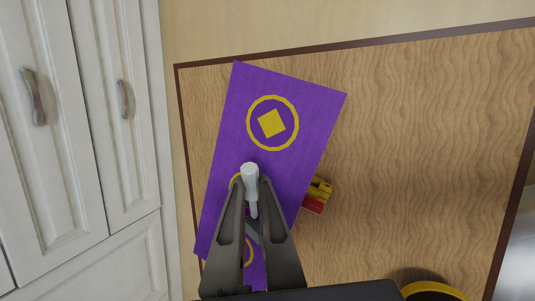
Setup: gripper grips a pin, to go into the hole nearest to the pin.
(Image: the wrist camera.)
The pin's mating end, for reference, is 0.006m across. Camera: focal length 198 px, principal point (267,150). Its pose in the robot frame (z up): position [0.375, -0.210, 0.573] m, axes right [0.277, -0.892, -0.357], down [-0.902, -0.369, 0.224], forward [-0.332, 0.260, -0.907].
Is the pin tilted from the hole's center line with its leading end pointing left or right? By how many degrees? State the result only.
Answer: 1° right
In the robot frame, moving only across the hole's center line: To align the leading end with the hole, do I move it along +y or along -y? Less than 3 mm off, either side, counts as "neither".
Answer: +y
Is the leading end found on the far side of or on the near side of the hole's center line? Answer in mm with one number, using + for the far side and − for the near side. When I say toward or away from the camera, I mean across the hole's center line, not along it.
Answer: -6.4
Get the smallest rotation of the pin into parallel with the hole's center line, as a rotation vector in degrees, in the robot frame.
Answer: [4, -9, -6]
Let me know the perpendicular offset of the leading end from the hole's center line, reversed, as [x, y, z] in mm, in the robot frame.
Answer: [1.0, 8.6, -1.4]
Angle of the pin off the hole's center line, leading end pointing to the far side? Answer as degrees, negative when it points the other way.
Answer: -12
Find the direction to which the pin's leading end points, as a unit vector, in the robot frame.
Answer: [-0.90, -0.13, -0.42]
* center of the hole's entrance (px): (247,211)
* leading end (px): (254,217)
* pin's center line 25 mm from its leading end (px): (252,200)
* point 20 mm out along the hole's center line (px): (245,202)
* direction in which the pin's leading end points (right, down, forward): [0.02, 0.76, 0.65]
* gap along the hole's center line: 0.5 mm
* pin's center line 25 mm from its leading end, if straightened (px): (253,206)
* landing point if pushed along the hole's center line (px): (254,217)
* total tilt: 12°
